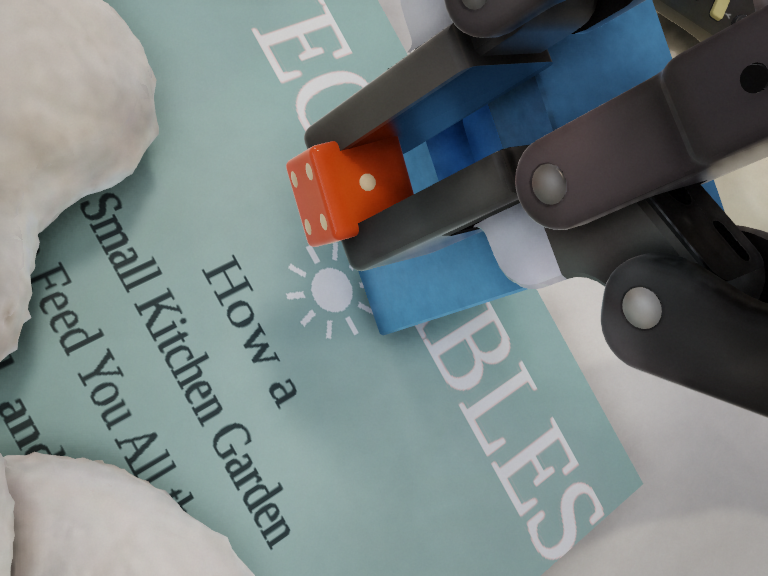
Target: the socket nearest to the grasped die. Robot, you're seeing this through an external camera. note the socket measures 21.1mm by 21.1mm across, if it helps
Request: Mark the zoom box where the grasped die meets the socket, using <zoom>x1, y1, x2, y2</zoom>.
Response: <zoom>220, 0, 590, 370</zoom>
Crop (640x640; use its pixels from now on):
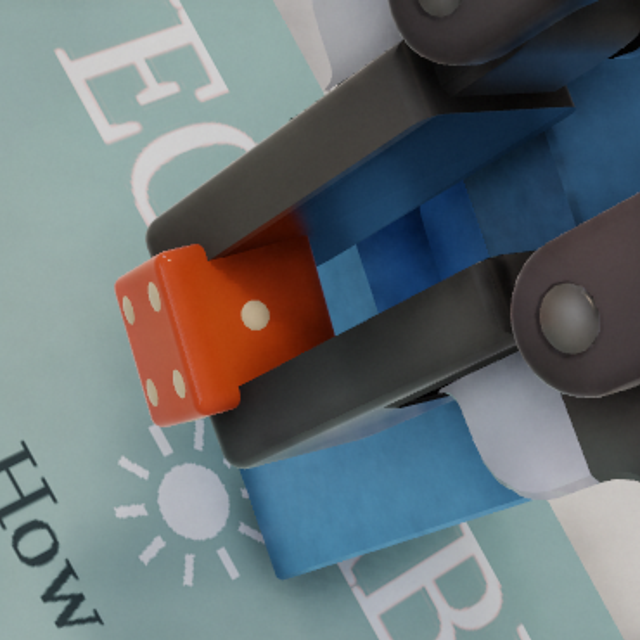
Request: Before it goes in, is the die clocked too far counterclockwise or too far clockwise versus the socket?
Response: clockwise
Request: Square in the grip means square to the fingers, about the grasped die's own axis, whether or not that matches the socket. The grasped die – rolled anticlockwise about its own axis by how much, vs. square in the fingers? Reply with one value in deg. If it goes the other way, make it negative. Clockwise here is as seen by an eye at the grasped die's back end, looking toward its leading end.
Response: -9
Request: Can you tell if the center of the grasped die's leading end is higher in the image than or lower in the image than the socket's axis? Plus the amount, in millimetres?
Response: 0.4 mm lower
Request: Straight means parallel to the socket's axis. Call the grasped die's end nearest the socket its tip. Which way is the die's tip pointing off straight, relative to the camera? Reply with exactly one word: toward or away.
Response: toward
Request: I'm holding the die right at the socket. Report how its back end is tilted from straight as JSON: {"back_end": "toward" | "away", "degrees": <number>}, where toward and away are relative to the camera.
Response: {"back_end": "away", "degrees": 7}
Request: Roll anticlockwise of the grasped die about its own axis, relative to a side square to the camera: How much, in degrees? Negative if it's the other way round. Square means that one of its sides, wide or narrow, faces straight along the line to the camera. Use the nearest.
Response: 3
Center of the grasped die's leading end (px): (298, 308)
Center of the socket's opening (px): (426, 274)
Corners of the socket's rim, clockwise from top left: (345, 213), (450, 137), (518, 344), (406, 397)
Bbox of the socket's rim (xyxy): [345, 137, 518, 397]
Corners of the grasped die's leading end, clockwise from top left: (249, 246), (308, 215), (352, 375), (290, 391)
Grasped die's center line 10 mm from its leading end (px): (205, 332)
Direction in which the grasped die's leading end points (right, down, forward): [0.89, -0.28, 0.37]
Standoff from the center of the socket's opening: 15.7 mm
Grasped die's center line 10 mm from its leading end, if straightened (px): (209, 328)
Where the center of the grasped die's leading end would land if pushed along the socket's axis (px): (427, 278)
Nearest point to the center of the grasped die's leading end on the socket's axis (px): (297, 304)
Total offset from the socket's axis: 0.4 mm
